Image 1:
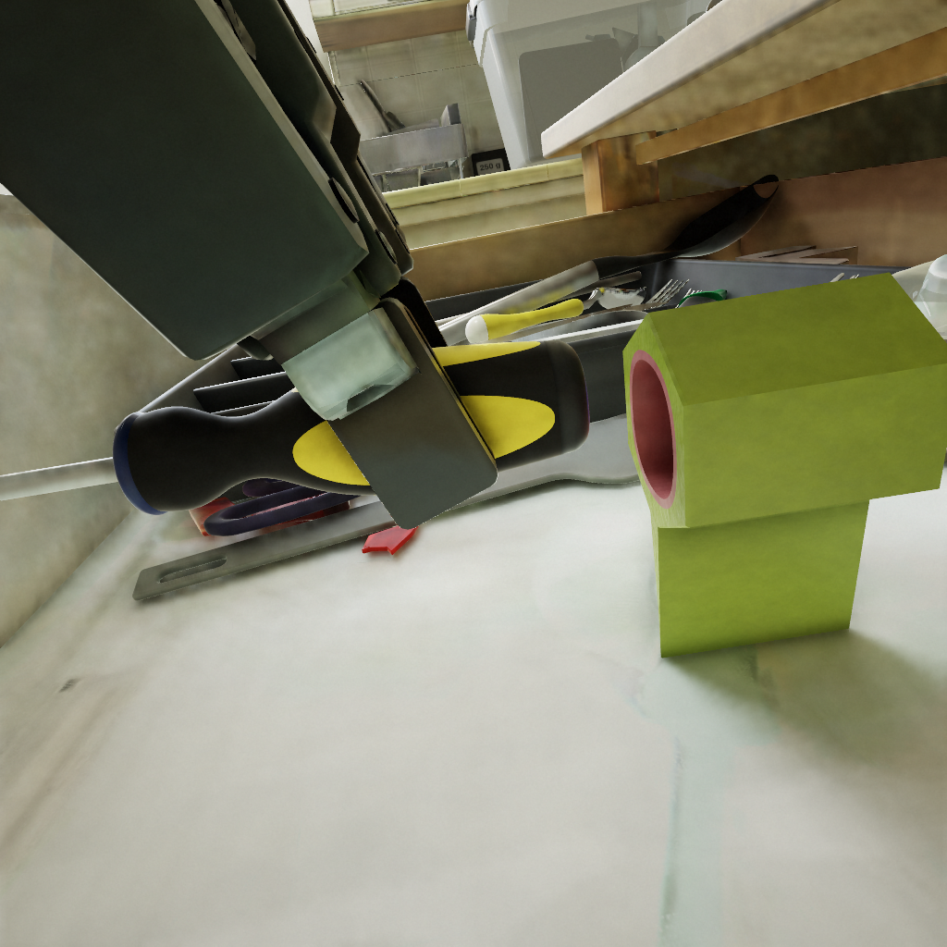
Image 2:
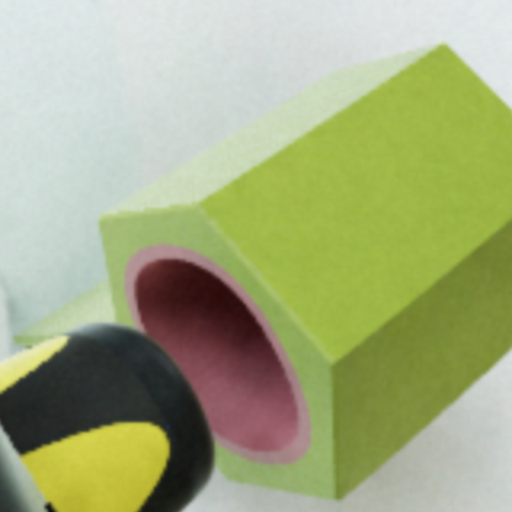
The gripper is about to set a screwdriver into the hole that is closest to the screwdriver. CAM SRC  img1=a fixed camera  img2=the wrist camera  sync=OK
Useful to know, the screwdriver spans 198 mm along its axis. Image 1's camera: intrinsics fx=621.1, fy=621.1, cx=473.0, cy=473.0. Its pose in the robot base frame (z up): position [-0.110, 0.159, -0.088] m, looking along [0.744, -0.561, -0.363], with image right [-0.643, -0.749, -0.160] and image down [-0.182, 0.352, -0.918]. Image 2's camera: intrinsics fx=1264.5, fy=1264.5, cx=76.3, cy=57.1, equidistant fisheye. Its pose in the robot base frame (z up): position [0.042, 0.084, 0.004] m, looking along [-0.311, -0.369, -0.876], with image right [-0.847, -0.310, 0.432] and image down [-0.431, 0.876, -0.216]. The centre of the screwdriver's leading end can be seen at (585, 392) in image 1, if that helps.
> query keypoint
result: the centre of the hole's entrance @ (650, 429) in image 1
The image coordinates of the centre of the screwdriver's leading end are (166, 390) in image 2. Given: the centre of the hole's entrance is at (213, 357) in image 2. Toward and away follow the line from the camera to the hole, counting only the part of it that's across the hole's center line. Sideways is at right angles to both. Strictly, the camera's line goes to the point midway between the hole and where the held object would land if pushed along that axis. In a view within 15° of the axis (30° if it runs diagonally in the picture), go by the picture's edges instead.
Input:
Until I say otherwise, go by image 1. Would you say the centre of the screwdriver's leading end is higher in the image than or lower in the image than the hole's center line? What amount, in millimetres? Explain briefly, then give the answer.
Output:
Leading end at (585, 392), hole at (650, 429)
Gap along the axis ≈ 12.2 mm
Pushed straight in, it lands at (644, 382)
Its miss has a component of 46.8 px toward the top of the picture
Scale that way ≈ 4.83 px/mm
Offset = 46.8 / 4.83 = 9.7 mm
So: higher, 9.7 mm
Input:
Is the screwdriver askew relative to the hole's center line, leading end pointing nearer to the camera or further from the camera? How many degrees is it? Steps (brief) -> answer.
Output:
If it were straight, the screwdriver would be seen about 81° from end-on
It's seen about 81° from end-on
Its tail end leans 81 - 81 = 0°
So: 0 degrees
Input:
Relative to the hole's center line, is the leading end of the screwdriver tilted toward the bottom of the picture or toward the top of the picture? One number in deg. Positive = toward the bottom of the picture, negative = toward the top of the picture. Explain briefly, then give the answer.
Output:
Leading end at (585, 392)
50 mm back along its center line: (350, 431)
If it were straight, that would be at (349, 430)
The difference has a component of 0.1 px toward the bottom of the picture
At about 4.76 px/mm, that's 0.1 / 4.76 = 0.0 mm
Its tail end leans asin(0.0 / 50) = 0° that way
So: 0
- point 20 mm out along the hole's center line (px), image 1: (555, 444)
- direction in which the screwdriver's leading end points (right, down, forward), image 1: [0.99, -0.16, -0.05]
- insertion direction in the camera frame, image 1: [0.99, -0.16, -0.04]
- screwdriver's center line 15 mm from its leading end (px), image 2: (63, 459)
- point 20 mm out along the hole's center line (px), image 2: (89, 443)
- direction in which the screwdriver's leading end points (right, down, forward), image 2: [0.78, -0.40, 0.48]
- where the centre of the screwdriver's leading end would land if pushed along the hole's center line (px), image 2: (243, 335)
